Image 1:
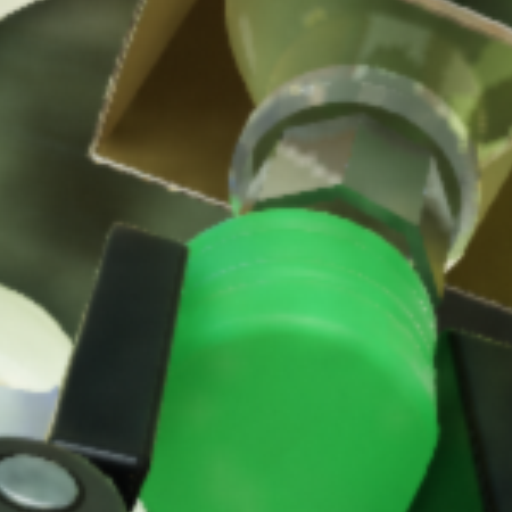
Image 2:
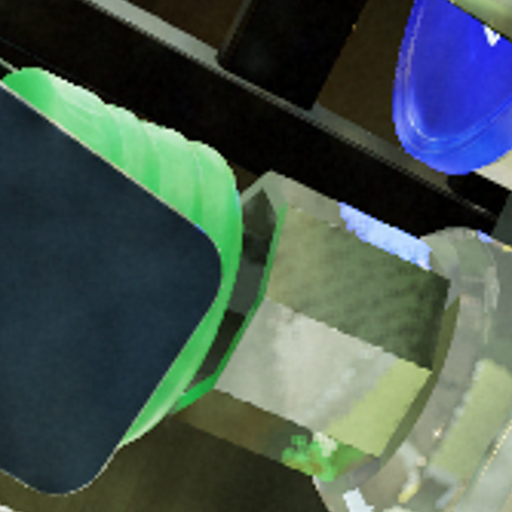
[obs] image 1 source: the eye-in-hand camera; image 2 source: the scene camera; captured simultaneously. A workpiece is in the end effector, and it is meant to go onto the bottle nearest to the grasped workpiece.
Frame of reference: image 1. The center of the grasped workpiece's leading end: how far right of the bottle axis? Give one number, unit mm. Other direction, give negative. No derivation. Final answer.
-2.2
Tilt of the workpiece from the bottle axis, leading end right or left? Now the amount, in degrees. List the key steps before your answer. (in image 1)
Leading end at (291, 323)
10 mm back along its center line: (285, 392)
If it were straight, that would be at (270, 390)
The difference has a component of 14.3 px right
At about 11.9 px/mm, that's 14.3 / 11.9 = 1.2 mm
Its back end leans asin(1.2 / 10) = 7° that way, so its leading end points left
Answer: left, 7 degrees
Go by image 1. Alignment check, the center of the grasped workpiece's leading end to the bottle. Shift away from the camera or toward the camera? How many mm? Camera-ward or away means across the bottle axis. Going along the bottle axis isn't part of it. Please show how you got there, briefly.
Image 1: leading end at (291, 323), bottle at (328, 283)
Image 2: leading end at (161, 309), bottle at (219, 293)
Let g be the gap along the axis, d the offset away from image 1's camera, and s the offset to the right in image 1
s ≈ -2.2 mm
In image 1 it looks 4.3 mm out along the axis: 0.55 g + 0.84 d + 0.01 s = 4.3
In image 2 it looks 3.7 mm out along the axis: 0.95 g + 0.01 d - 0.3 s = 3.7
Solving: g = 3.2 mm, d = 3.1 mm
Answer: toward, 3.1 mm
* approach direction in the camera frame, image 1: [0.10, -0.35, 0.93]
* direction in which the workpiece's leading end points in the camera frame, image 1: [-0.02, -0.37, 0.93]
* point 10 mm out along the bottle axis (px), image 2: (105, 242)
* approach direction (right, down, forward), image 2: [0.88, 0.36, 0.30]
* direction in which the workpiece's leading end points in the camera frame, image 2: [0.84, 0.34, 0.42]
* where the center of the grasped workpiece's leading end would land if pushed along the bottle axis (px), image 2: (196, 324)
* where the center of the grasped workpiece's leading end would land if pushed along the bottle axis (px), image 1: (297, 304)
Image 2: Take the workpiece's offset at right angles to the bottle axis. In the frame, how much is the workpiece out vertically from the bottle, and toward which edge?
3.0 mm, toward the bottom edge
